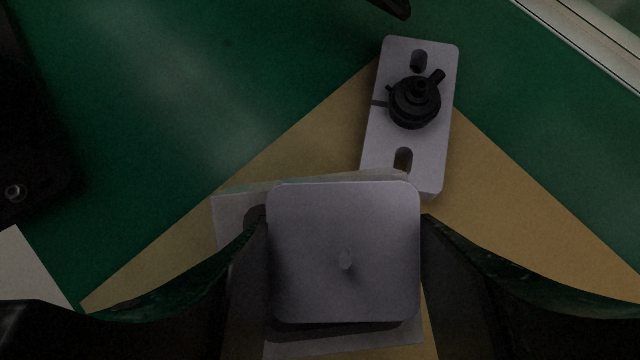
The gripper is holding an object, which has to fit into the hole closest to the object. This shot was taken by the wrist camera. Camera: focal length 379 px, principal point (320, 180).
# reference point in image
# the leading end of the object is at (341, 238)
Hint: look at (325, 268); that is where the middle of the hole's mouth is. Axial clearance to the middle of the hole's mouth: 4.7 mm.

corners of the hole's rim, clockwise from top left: (252, 215), (383, 199), (396, 319), (268, 334)
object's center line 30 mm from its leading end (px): (345, 261)
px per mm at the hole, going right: 2.3
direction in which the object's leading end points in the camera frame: [0.02, -0.10, 0.99]
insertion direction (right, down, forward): [0.00, -0.09, 1.00]
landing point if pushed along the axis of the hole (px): (340, 235)
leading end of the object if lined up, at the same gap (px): (325, 271)

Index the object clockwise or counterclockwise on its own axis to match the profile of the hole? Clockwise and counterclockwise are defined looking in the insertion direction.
counterclockwise

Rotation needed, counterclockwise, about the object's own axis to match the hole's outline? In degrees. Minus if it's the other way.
5

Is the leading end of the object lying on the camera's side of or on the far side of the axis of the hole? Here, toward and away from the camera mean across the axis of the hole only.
camera's side

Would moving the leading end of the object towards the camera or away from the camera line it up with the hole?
away

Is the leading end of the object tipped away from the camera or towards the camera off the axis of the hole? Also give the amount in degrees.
0°

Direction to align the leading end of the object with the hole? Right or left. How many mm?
left, 8.3 mm

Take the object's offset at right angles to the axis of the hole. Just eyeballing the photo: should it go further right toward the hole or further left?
It should go further left.
